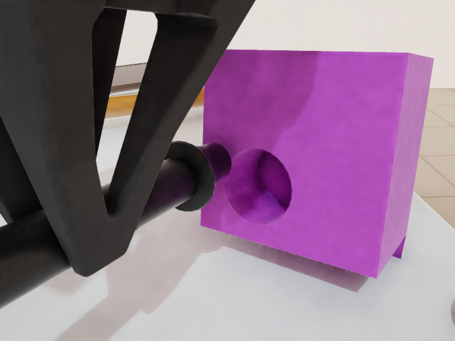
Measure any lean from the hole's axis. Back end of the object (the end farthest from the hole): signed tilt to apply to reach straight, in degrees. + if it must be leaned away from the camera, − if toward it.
3.4°

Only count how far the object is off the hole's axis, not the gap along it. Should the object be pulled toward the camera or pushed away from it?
pulled

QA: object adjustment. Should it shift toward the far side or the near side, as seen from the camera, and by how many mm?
Near side, 6.4 mm

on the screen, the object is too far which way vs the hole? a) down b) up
b

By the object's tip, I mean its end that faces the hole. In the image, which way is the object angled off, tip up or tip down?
Tip up
